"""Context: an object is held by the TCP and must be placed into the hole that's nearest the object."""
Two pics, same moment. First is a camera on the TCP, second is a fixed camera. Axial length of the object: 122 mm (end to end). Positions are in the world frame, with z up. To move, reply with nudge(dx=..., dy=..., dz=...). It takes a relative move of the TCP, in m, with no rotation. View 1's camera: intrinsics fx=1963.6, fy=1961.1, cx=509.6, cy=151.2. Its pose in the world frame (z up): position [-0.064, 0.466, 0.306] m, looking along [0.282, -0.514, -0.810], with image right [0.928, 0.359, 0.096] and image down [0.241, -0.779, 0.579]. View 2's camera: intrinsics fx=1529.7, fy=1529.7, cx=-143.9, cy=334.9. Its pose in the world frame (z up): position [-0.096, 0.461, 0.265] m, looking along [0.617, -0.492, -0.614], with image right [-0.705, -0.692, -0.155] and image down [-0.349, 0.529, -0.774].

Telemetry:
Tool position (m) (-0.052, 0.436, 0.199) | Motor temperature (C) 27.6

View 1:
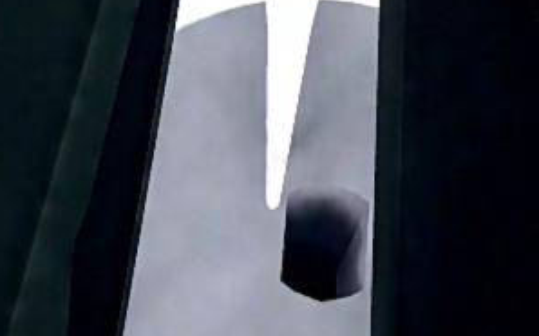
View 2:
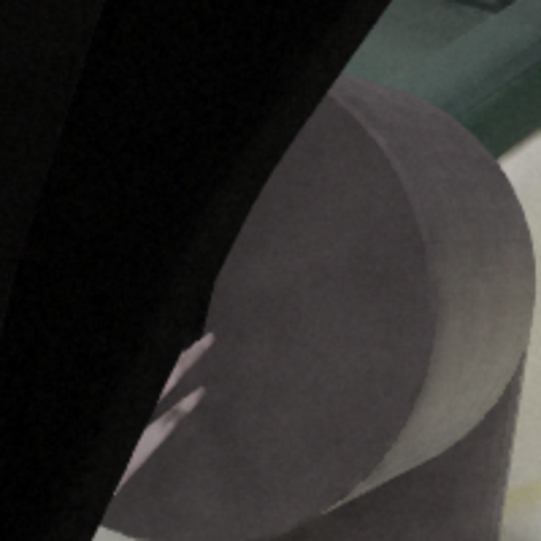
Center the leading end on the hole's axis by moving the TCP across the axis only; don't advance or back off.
nudge(dx=0.005, dy=-0.002, dz=0.004)
